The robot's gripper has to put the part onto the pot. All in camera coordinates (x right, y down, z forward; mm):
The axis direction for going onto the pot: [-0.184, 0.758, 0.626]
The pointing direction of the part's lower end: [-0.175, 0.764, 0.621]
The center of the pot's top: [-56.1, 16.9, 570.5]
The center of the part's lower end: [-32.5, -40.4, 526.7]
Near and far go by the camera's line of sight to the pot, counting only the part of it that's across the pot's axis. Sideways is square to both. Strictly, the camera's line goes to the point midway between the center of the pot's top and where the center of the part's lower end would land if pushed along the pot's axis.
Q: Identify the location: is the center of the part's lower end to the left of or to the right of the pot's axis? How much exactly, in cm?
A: 1.0 cm right
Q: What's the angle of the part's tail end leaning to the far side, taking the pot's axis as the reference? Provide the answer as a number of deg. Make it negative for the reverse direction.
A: 0.4
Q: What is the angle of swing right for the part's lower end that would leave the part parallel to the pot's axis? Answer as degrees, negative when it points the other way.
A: -0.5
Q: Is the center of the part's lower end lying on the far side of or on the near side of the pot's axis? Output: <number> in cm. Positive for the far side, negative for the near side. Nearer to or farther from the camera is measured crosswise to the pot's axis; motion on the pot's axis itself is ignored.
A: 0.3
